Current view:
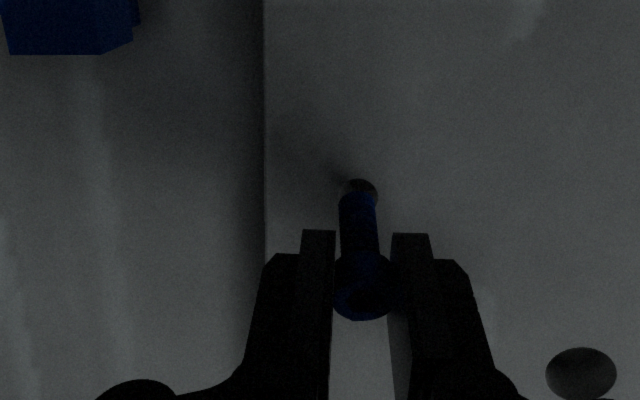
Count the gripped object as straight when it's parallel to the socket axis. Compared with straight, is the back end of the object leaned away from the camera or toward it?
Away from the camera
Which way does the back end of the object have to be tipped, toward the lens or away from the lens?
Toward the lens
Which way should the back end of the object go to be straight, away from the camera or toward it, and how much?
Toward the camera, 16 degrees.
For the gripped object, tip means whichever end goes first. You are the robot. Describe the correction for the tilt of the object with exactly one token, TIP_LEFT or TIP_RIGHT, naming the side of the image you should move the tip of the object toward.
TIP_RIGHT
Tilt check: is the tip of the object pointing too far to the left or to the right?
left
